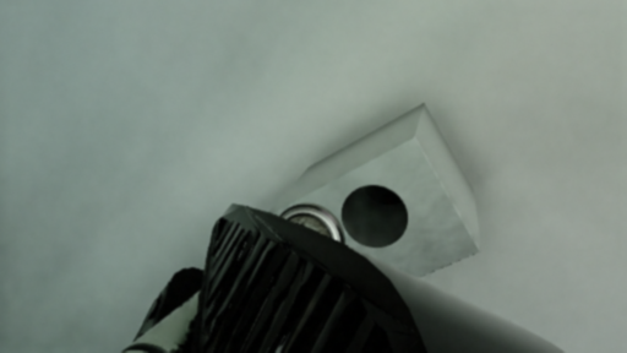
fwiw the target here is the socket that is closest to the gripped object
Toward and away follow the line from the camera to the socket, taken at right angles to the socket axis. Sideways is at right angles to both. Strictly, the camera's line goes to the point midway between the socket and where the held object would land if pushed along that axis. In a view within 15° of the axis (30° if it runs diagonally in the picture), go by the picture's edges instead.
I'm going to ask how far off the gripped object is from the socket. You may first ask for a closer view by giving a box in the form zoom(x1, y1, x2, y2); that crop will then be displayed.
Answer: zoom(200, 103, 450, 353)
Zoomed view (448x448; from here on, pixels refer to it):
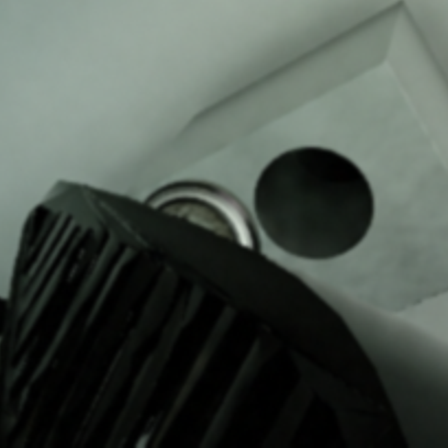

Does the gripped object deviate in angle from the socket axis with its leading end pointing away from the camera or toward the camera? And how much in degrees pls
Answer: away, 2.7 deg
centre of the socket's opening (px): (313, 204)
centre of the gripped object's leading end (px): (198, 242)
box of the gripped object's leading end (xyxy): [136, 177, 262, 304]
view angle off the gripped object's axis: 26.5 deg
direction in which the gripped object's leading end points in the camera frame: [0.32, -0.20, 0.93]
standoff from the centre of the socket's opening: 20.7 mm
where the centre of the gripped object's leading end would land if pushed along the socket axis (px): (236, 179)
